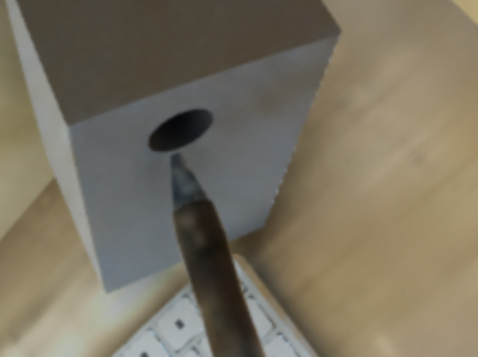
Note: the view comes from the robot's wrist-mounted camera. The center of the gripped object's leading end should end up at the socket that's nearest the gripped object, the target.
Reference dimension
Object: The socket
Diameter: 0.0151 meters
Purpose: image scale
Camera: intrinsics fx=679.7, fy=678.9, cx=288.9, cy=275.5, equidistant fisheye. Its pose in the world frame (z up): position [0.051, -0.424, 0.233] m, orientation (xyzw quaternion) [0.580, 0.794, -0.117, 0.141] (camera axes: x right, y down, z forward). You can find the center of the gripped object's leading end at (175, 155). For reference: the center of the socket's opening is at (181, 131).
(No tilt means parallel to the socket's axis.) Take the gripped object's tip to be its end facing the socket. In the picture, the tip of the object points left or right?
right
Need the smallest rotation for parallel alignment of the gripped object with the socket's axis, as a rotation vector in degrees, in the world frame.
[-2, 2, 8]
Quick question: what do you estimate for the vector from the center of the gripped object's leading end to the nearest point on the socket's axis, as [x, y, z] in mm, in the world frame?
[-3.6, 3.3, 3.5]
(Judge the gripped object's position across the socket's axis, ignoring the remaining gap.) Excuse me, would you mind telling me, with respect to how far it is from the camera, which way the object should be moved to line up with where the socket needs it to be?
Nearer the camera
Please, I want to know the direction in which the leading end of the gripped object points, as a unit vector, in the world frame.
[-0.77, -0.64, -0.04]
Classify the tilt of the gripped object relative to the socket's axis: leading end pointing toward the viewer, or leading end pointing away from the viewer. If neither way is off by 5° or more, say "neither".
neither
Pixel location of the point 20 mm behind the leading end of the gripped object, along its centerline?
(202, 238)
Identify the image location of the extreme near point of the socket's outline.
(173, 116)
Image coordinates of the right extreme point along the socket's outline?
(213, 114)
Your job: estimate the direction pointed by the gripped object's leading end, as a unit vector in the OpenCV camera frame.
[-0.33, -0.93, 0.19]
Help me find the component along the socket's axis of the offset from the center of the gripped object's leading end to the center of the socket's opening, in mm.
2.1 mm
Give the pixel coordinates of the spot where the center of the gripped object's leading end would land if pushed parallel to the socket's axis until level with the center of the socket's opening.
(171, 147)
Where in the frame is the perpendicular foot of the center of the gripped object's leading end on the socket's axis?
(185, 139)
